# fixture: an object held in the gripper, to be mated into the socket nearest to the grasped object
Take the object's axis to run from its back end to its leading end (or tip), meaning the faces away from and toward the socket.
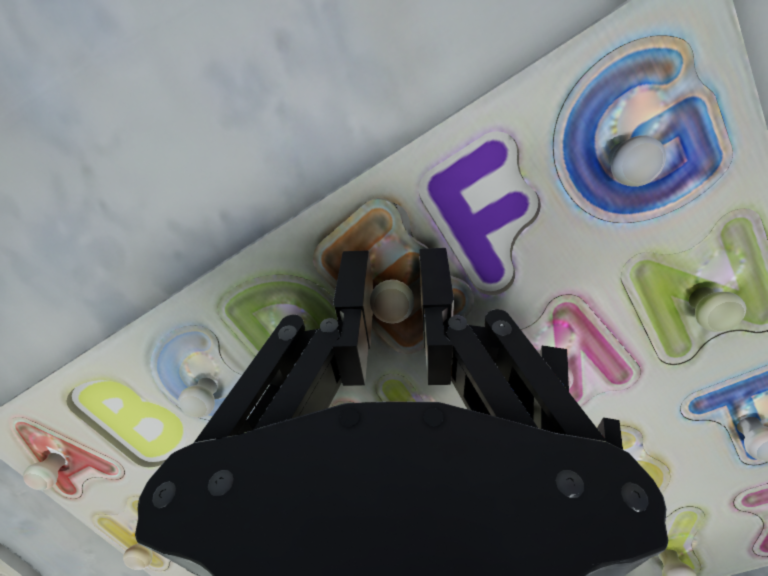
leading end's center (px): [394, 277]
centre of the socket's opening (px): [393, 277]
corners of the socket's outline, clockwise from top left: [310, 246], [392, 190], [473, 308], [394, 351]
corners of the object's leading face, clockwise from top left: [306, 255], [379, 186], [481, 299], [406, 358]
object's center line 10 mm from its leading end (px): [392, 288]
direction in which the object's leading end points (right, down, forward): [0.06, -0.32, 0.95]
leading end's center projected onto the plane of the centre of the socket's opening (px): [395, 269]
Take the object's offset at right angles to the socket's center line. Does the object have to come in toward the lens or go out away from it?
out
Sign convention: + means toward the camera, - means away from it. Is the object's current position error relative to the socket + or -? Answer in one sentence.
The error is +.
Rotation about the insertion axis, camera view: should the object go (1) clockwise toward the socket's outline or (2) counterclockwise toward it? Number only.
1
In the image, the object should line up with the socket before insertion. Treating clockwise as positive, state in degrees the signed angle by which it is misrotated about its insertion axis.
-8°
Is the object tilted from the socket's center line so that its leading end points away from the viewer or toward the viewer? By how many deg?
away, 7°
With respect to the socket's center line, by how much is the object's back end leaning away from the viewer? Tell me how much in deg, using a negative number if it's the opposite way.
-7
